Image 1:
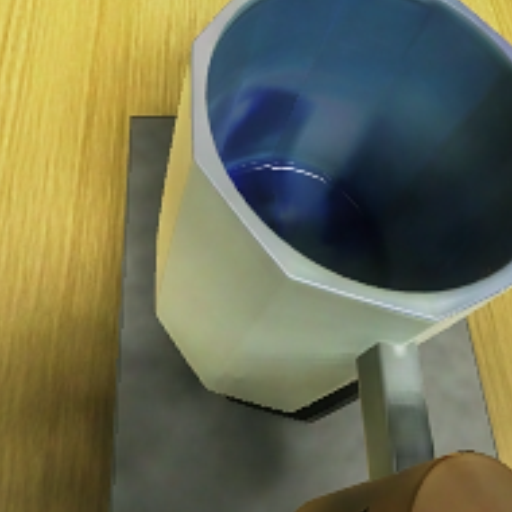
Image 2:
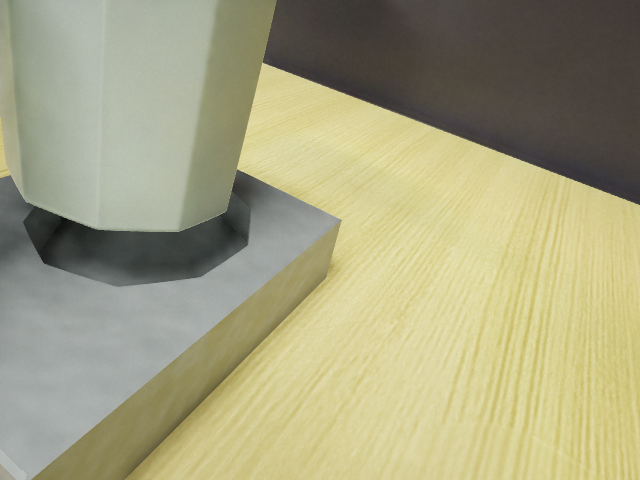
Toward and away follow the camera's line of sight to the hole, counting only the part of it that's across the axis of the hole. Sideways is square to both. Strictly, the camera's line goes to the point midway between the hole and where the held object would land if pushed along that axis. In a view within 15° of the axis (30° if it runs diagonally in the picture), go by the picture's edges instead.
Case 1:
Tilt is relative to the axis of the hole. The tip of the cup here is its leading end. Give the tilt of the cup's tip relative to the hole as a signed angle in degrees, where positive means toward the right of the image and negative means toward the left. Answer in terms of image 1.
-3°
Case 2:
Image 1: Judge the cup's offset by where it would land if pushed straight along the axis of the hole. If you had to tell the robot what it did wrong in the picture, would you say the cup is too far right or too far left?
I'd say it's too far left.
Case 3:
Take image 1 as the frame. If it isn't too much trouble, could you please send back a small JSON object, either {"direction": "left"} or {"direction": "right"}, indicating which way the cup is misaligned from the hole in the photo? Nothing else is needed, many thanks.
{"direction": "left"}
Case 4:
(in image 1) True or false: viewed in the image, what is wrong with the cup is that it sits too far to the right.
False
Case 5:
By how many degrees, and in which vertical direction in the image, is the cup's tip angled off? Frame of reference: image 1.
7° down
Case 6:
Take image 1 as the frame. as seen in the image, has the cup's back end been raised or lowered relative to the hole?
it's been raised.
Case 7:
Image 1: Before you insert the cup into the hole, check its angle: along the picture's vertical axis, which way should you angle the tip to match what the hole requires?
Up
